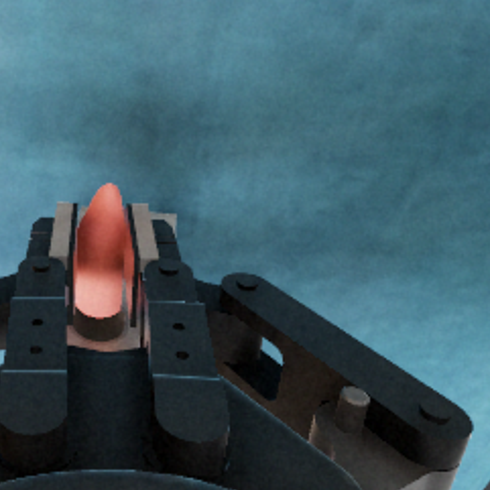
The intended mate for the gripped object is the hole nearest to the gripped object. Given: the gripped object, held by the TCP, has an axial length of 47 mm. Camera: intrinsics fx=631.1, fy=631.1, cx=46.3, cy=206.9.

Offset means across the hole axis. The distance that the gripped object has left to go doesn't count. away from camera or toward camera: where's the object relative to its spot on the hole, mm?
away from camera, 2.1 mm
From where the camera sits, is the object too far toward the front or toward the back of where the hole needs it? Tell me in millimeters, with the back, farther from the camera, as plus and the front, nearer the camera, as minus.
+2.1 mm
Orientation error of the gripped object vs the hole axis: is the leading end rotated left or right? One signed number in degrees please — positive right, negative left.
-1
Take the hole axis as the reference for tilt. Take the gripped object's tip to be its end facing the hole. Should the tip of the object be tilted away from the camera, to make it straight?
Yes
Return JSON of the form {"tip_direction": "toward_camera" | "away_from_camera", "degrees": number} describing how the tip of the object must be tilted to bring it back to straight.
{"tip_direction": "away_from_camera", "degrees": 3}
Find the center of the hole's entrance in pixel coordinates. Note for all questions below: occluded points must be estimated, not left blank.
(98, 320)
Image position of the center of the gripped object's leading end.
(98, 301)
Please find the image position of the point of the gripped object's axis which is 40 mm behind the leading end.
(104, 201)
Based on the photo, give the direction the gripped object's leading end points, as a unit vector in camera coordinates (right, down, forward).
[0.00, 0.83, 0.55]
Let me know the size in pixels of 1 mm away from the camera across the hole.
2.2
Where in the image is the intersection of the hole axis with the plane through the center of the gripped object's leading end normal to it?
(98, 305)
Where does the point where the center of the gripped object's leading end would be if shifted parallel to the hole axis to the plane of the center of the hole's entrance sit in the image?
(98, 316)
